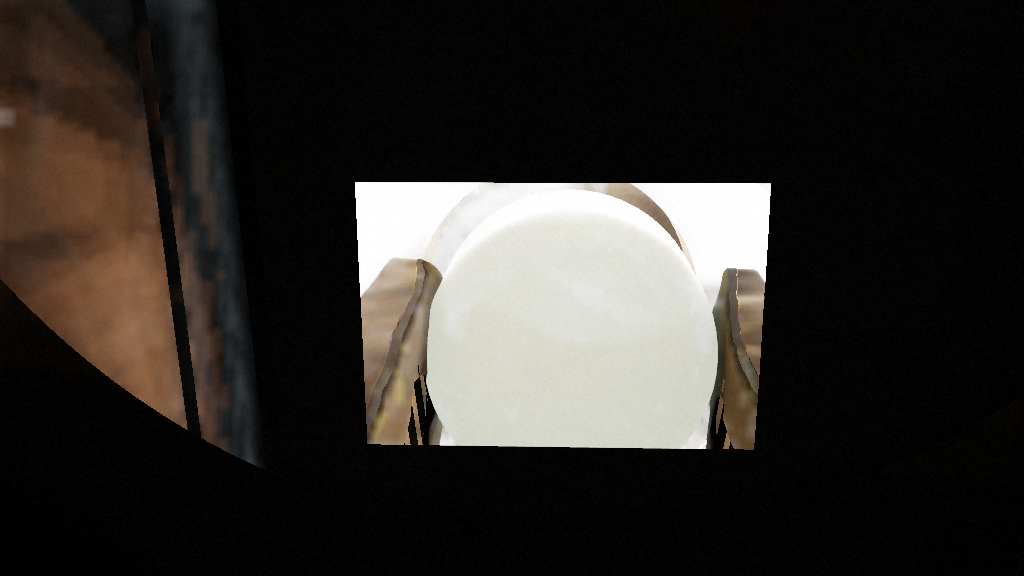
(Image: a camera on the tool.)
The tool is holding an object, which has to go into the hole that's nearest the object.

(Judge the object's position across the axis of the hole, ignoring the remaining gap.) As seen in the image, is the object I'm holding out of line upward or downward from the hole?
downward

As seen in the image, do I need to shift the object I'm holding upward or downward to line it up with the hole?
upward

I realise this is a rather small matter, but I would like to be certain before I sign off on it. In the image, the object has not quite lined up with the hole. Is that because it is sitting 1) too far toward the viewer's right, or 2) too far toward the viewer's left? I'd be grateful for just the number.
1

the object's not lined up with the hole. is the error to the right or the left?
to the right
